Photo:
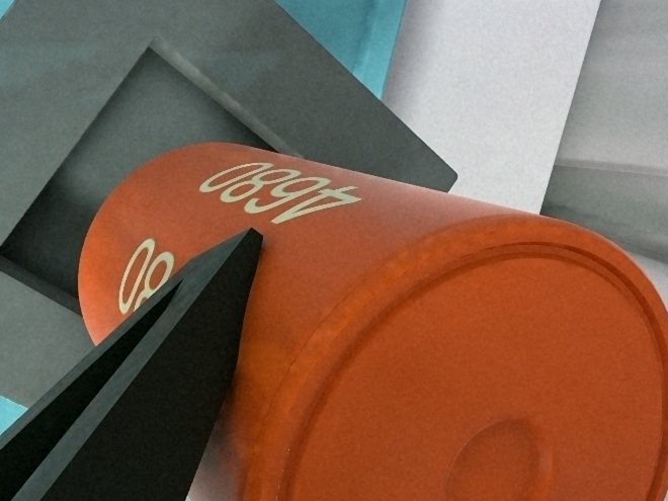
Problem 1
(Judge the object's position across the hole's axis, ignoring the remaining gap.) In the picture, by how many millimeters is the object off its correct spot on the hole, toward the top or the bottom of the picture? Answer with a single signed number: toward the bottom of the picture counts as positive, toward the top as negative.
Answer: +5.7 mm
